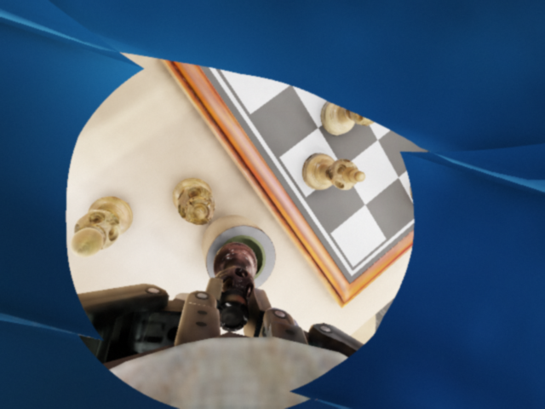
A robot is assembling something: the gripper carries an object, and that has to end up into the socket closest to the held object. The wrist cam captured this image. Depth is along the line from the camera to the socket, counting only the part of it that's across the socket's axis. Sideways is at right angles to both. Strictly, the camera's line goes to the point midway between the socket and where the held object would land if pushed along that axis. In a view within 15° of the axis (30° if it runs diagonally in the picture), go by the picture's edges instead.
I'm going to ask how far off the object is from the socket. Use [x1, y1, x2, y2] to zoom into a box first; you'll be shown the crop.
[170, 210, 310, 350]
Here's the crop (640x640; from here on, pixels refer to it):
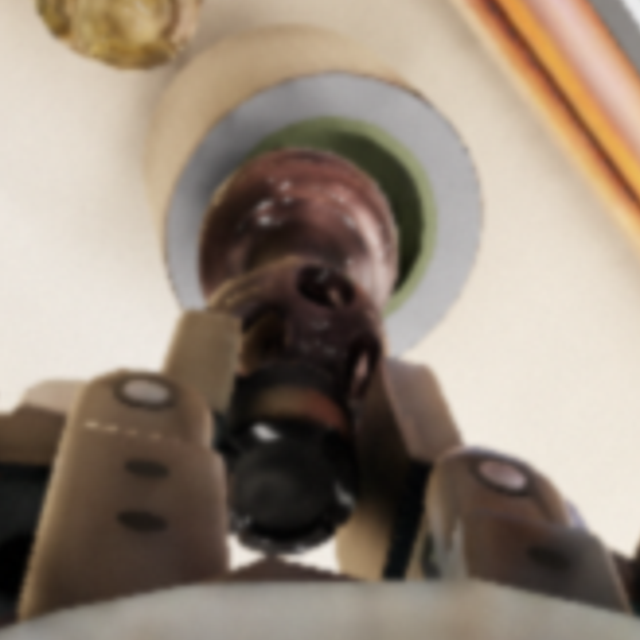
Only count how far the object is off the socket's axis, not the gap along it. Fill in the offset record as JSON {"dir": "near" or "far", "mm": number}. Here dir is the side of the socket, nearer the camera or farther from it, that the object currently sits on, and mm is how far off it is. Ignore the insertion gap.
{"dir": "near", "mm": 3}
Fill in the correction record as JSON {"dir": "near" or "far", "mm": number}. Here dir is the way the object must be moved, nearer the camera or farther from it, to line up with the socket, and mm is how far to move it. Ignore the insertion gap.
{"dir": "far", "mm": 3}
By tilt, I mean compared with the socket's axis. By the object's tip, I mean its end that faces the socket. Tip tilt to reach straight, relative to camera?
6° toward the camera.
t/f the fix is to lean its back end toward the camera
false
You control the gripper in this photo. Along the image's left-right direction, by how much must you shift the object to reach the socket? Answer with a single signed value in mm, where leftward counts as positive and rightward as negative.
-5 mm
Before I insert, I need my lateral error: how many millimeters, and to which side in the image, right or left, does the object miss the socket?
5 mm, left
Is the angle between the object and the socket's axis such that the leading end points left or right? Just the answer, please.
right
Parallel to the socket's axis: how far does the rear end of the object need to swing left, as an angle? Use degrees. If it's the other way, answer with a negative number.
-9
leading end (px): (299, 242)
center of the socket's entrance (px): (328, 229)
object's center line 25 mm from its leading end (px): (297, 299)
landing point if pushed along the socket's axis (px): (293, 231)
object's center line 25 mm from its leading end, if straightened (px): (331, 300)
